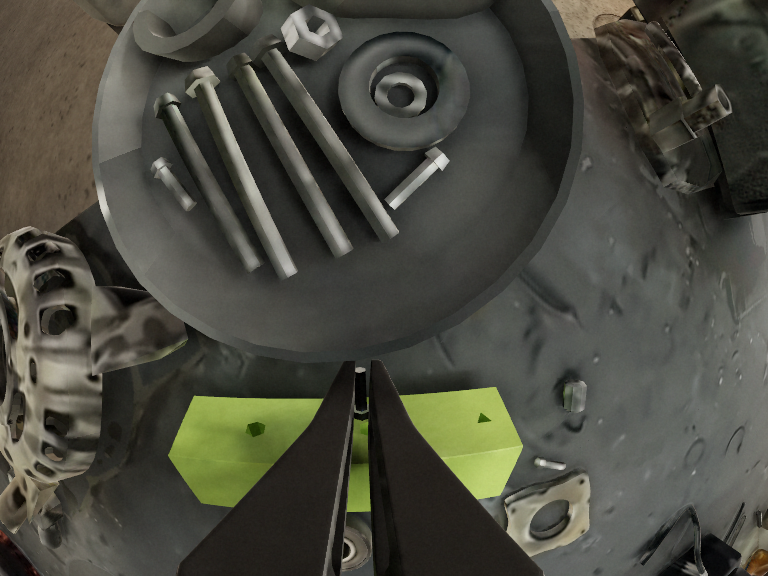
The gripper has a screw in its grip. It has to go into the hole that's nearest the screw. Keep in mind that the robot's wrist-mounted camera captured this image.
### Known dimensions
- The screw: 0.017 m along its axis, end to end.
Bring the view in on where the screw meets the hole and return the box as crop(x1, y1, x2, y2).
crop(330, 350, 440, 460)
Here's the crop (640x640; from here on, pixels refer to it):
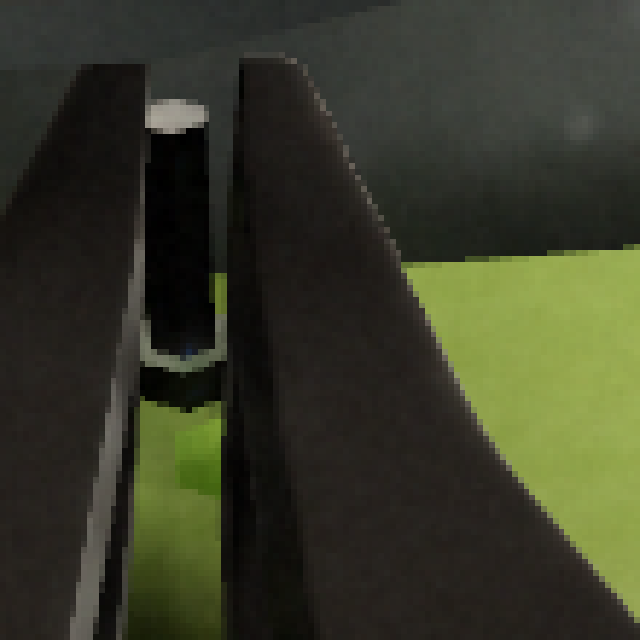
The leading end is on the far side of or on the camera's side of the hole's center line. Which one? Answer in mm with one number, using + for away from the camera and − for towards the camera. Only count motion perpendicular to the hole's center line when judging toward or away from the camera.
-2.4
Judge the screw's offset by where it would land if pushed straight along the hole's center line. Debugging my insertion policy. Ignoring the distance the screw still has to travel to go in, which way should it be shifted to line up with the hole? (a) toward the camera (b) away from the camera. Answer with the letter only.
b
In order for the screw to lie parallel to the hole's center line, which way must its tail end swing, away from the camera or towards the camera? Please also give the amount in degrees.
towards, 13°
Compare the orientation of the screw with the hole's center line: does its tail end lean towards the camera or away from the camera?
away
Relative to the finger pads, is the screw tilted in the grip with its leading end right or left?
right
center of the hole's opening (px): (232, 459)
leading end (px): (185, 383)
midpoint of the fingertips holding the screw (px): (191, 132)
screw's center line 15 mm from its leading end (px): (172, 142)
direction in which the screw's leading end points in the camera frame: [0.02, 0.97, 0.24]
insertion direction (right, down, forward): [0.00, 0.89, 0.45]
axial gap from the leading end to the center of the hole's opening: 9.5 mm
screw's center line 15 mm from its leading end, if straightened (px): (174, 182)
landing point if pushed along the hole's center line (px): (192, 492)
